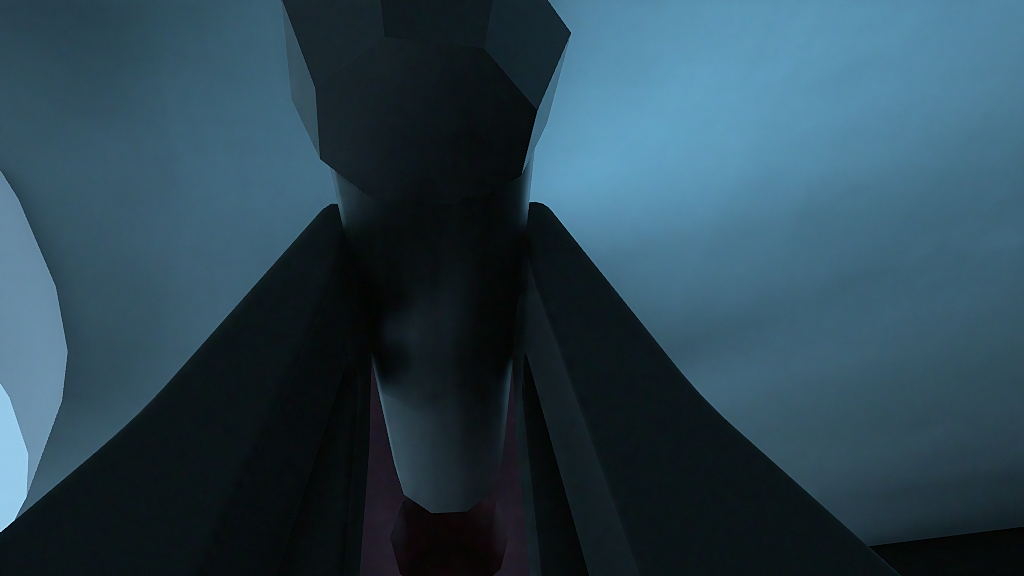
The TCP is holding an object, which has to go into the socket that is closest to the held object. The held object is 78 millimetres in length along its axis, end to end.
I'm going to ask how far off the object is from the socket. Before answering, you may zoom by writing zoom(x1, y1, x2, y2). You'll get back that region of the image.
zoom(130, 6, 700, 576)
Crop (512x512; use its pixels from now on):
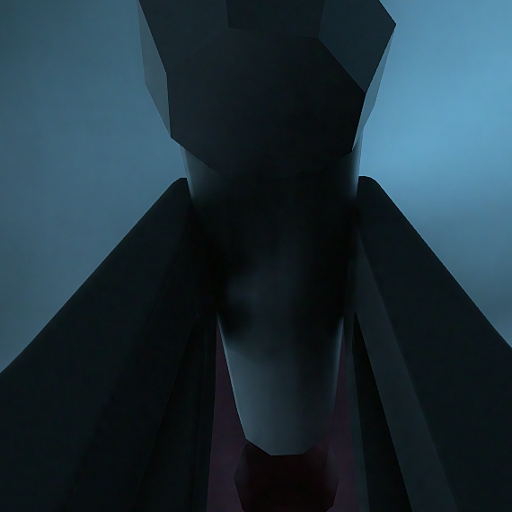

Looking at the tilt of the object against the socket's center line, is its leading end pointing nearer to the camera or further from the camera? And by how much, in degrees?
0.4° further

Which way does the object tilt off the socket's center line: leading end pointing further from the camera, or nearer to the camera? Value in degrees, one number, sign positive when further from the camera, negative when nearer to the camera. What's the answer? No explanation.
0.4

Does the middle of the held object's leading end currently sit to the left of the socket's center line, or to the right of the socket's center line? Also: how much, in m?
0.0003 m left

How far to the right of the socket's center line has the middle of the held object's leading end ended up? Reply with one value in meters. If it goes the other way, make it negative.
-0.0003

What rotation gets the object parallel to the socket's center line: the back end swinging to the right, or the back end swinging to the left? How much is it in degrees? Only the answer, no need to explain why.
0.7° right

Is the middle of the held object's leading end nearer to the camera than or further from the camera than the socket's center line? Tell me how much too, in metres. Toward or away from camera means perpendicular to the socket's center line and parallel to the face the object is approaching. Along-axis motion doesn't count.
0.0033 m further

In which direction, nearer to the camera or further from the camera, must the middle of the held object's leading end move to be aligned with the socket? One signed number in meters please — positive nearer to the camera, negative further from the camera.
0.0033

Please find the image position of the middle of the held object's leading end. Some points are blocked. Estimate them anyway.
[286, 409]

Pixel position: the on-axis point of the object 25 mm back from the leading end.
[283, 334]

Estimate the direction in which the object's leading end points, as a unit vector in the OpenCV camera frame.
[-0.06, 0.60, 0.80]

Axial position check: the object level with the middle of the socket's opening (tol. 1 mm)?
no

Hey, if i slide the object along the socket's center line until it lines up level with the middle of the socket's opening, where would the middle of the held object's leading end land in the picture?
[286, 458]
